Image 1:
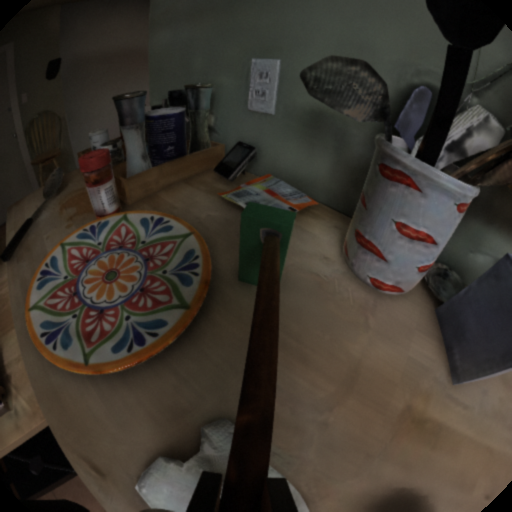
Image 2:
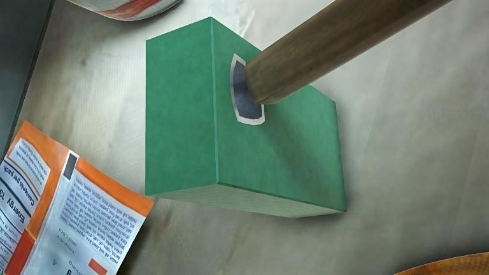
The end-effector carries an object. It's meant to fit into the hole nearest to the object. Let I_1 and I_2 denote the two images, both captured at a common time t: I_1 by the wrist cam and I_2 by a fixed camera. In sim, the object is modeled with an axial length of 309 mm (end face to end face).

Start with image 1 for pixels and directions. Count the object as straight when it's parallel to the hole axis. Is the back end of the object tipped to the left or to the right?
right
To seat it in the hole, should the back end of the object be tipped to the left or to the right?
left
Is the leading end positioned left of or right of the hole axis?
right
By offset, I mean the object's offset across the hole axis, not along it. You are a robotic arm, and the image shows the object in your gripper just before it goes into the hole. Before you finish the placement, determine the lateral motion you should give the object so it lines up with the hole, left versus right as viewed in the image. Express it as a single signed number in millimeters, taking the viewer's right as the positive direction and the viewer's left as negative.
-2.4 mm
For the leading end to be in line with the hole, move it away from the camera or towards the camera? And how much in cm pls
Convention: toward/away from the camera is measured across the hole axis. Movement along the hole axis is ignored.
0.18 cm towards
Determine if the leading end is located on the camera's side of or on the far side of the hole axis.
far side
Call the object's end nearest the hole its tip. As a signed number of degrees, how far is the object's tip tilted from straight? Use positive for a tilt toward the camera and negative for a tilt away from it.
-13°
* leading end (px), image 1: [271, 241]
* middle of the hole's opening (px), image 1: [270, 237]
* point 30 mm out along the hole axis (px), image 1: [261, 257]
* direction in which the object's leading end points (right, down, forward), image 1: [0.09, -0.53, 0.84]
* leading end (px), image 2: [258, 86]
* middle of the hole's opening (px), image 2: [247, 92]
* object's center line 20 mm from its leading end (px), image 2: [308, 55]
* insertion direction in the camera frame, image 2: [-0.85, 0.18, 0.50]
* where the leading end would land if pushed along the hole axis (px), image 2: [251, 88]
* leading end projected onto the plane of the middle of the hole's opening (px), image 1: [272, 239]
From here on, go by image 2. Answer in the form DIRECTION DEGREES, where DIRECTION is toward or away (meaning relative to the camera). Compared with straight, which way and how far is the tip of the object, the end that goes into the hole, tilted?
away 6
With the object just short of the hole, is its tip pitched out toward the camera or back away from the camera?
Back away from the camera
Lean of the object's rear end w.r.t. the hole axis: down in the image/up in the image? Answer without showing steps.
up
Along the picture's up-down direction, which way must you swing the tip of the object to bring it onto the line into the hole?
Upward
